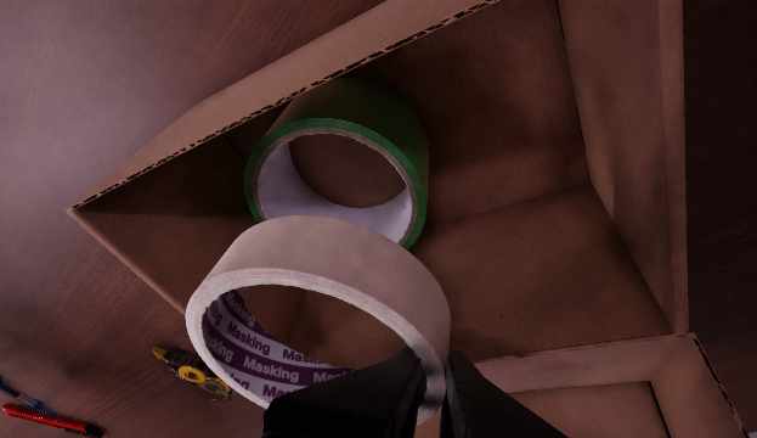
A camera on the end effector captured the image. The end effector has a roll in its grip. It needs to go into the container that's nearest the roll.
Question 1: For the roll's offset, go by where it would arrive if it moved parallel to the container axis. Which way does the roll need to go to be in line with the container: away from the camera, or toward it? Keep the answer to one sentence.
It needs to go toward the camera.

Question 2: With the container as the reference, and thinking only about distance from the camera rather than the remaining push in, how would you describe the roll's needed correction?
Closer to the camera

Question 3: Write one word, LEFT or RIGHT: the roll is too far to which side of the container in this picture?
LEFT

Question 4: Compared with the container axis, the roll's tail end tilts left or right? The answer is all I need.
left

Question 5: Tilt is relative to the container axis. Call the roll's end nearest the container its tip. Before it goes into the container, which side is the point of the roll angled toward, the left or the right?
It's angled toward the right.
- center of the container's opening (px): (368, 269)
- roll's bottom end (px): (332, 309)
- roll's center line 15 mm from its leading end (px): (319, 341)
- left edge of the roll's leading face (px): (223, 275)
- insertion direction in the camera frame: [0.15, -0.62, 0.77]
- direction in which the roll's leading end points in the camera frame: [0.22, -0.59, 0.78]
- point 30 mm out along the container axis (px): (354, 341)
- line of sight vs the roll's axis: 53°
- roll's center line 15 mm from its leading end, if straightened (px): (323, 342)
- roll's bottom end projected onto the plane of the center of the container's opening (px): (334, 300)
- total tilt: 5°
